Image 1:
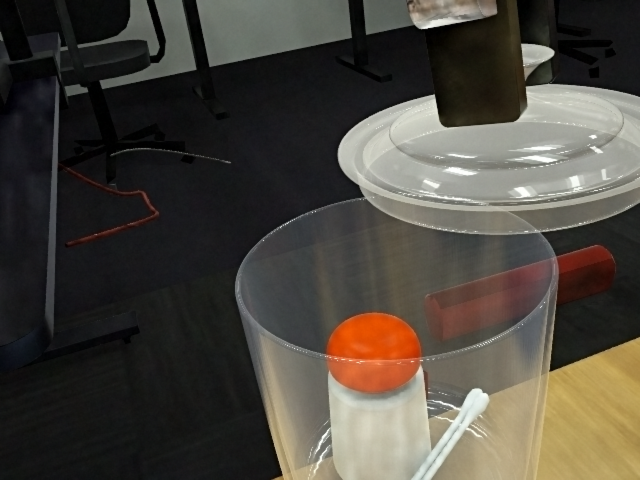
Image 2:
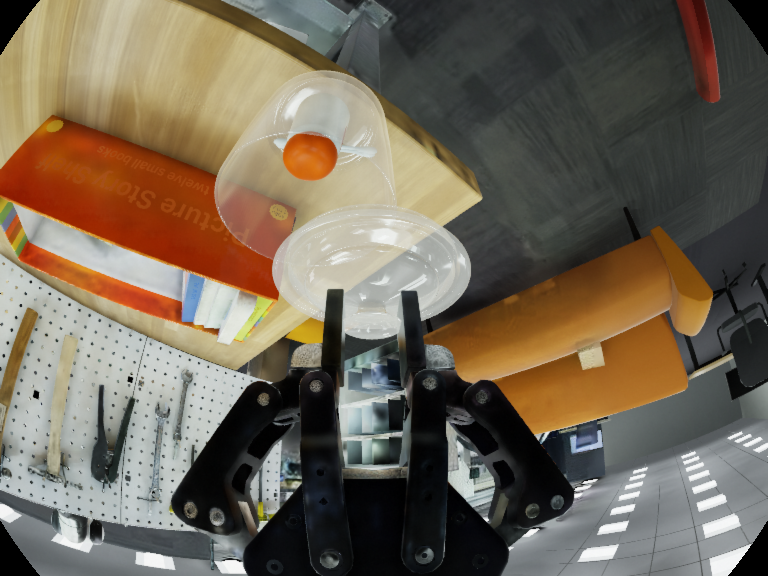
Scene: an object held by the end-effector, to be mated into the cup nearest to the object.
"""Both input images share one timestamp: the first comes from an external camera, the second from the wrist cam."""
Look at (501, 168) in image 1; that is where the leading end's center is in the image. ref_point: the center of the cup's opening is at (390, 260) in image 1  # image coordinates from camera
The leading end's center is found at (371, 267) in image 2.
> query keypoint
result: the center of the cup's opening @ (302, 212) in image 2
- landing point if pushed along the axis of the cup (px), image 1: (500, 219)
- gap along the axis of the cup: 16.8 mm
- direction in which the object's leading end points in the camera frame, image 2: [-0.02, -0.84, 0.55]
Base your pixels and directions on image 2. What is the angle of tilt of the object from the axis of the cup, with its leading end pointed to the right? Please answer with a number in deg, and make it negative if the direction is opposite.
0
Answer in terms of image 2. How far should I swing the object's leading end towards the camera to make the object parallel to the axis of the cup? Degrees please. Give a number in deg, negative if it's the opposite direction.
1
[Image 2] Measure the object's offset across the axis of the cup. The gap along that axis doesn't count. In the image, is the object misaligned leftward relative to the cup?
No
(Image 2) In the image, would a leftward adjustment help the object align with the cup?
Yes
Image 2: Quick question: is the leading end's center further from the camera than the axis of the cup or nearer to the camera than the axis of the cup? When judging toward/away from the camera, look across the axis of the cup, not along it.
further
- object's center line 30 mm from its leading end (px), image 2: (371, 321)
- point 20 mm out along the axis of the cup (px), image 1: (385, 197)
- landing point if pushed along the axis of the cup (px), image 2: (371, 240)
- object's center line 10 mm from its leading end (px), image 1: (500, 135)
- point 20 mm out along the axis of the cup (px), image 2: (296, 244)
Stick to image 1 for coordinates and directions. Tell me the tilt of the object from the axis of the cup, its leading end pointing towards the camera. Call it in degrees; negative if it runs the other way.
1
